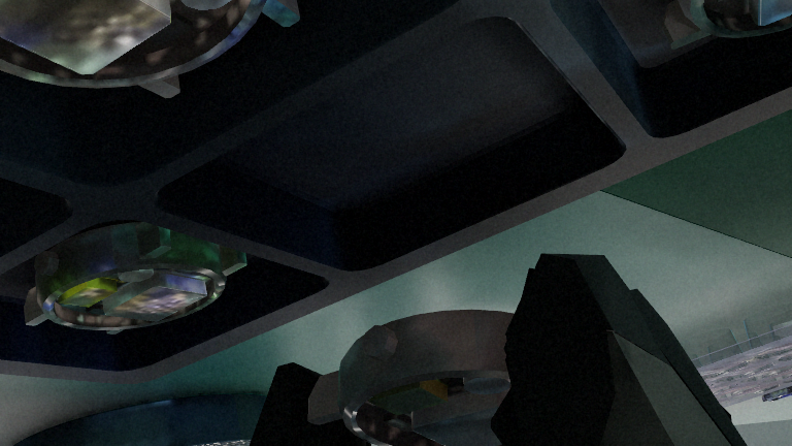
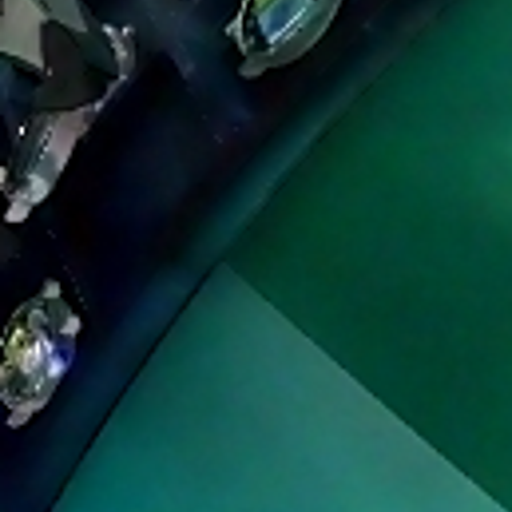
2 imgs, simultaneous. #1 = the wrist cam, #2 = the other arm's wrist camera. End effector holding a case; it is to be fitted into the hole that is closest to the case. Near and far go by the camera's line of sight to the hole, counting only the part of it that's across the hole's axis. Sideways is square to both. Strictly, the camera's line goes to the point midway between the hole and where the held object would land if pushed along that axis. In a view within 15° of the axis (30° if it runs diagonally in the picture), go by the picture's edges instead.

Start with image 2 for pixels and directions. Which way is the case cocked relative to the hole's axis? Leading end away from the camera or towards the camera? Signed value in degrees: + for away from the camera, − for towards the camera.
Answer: -17
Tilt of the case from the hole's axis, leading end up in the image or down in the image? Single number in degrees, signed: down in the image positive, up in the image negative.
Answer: 1
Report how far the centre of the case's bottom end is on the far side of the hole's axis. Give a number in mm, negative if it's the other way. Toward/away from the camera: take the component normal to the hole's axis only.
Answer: 0.1
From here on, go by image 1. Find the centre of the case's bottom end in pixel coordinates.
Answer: [460, 357]
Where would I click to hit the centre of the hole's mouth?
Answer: [410, 175]
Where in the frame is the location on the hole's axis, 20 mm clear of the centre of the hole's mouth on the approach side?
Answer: [440, 285]
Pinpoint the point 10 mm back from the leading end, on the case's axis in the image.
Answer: [463, 420]
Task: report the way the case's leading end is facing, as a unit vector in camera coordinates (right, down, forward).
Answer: [-0.01, -0.84, 0.55]
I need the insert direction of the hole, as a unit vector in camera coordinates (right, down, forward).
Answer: [-0.23, -0.90, 0.38]
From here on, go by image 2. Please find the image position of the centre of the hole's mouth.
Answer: [130, 173]
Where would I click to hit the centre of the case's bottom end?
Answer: [58, 147]
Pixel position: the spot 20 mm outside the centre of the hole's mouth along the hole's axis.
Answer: [86, 157]
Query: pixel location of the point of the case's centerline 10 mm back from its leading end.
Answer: [32, 136]
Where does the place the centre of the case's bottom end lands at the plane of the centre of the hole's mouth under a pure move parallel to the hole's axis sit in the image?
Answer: [129, 173]
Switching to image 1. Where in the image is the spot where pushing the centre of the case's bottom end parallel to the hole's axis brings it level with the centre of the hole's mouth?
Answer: [410, 175]
